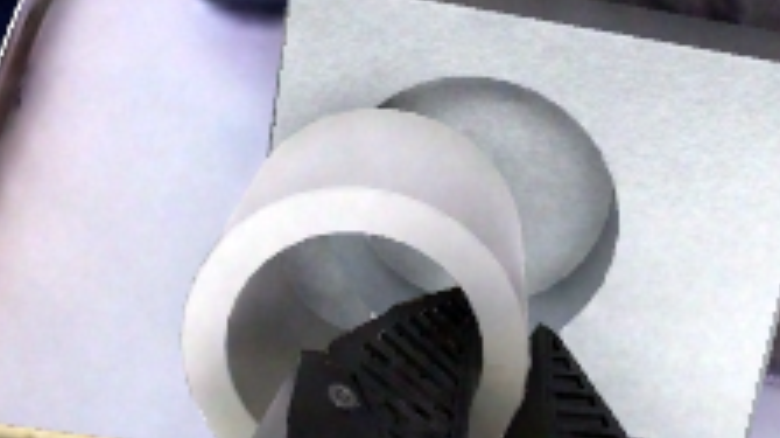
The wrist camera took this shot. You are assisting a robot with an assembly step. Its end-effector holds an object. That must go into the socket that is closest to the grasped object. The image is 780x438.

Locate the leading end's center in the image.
(380, 242)

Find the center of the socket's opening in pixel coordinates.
(470, 218)

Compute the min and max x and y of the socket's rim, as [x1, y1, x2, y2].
[326, 76, 618, 353]

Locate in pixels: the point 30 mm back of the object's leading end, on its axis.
(364, 309)

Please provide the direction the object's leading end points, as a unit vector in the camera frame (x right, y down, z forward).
[0.04, -0.20, 0.98]

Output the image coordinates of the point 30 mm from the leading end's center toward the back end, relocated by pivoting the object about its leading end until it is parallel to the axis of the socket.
(354, 306)

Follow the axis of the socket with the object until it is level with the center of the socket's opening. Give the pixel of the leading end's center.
(385, 229)

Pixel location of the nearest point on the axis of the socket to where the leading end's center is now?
(467, 231)

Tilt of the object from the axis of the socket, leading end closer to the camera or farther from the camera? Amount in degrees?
0°

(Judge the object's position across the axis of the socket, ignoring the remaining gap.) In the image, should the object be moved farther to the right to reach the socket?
Yes

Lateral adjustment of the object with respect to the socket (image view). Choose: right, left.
Right

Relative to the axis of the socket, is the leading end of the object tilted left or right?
left

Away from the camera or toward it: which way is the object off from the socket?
away

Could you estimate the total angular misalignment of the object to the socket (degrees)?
4°
